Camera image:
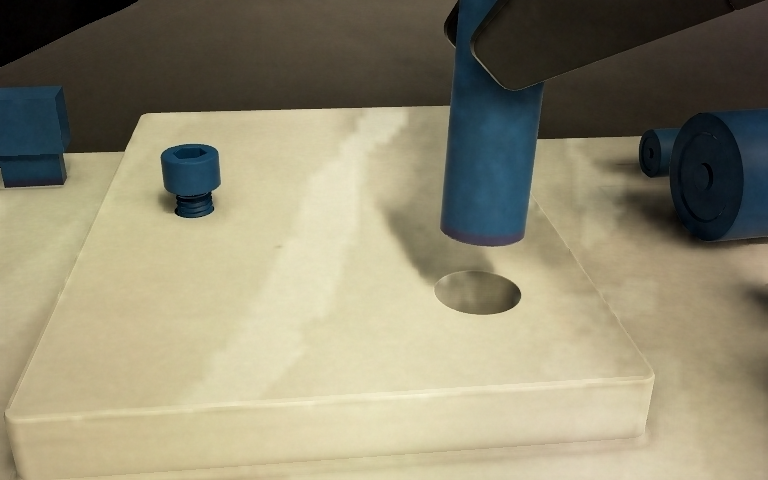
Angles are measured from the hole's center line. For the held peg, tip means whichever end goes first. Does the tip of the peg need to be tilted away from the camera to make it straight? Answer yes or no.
yes
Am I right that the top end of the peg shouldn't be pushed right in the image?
Yes
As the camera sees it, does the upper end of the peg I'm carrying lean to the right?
Yes
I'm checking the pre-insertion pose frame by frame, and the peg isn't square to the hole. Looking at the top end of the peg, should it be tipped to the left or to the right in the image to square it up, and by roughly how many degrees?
To the left, about 2°
